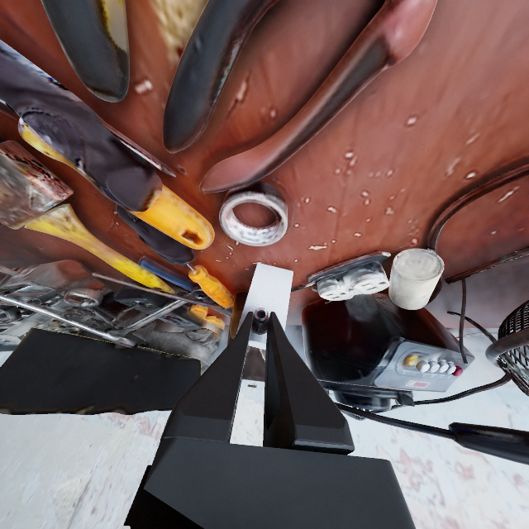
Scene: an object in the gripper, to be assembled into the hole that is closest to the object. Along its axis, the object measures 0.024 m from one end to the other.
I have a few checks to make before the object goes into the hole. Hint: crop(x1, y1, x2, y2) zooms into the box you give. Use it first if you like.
crop(220, 270, 320, 370)
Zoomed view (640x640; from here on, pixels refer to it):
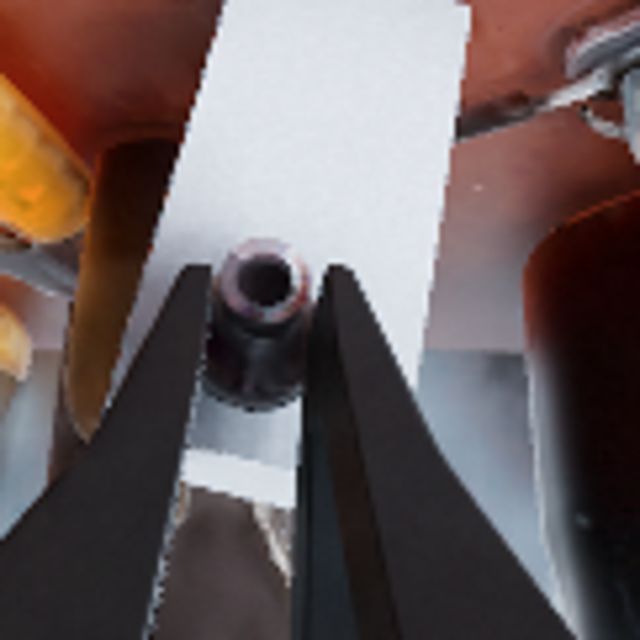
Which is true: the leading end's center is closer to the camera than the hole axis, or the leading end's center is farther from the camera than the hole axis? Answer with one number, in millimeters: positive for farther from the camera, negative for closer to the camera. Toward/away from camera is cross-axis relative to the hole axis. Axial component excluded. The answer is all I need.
-1.8
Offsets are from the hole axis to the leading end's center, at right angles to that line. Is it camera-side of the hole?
Yes.
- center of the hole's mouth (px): (253, 339)
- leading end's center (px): (253, 347)
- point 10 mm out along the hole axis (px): (260, 318)
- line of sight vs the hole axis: 16°
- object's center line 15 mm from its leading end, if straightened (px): (263, 312)
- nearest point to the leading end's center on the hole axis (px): (255, 333)
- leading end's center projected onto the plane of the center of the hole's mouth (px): (251, 353)
